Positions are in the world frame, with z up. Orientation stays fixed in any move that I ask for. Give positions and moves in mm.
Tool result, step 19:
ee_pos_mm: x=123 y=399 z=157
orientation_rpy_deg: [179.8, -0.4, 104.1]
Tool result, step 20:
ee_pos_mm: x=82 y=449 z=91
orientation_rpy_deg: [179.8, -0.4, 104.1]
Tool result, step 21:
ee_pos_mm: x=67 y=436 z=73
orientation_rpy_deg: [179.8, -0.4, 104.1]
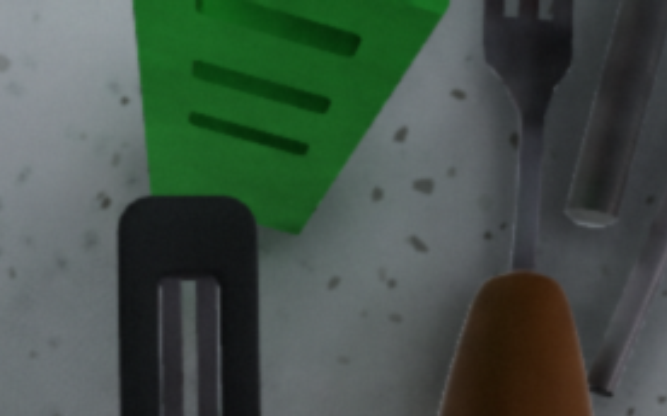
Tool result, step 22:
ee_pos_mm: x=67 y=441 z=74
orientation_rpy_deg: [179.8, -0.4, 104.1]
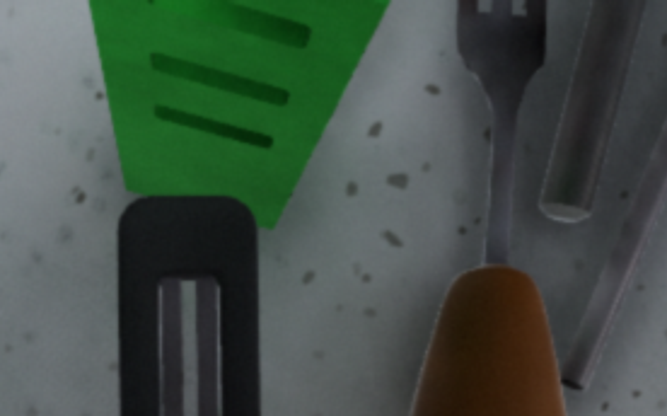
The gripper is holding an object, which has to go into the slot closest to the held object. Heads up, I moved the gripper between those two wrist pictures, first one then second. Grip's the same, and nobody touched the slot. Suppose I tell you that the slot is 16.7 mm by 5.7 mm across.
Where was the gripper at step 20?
x=82 y=449 z=91

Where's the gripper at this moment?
x=67 y=441 z=74
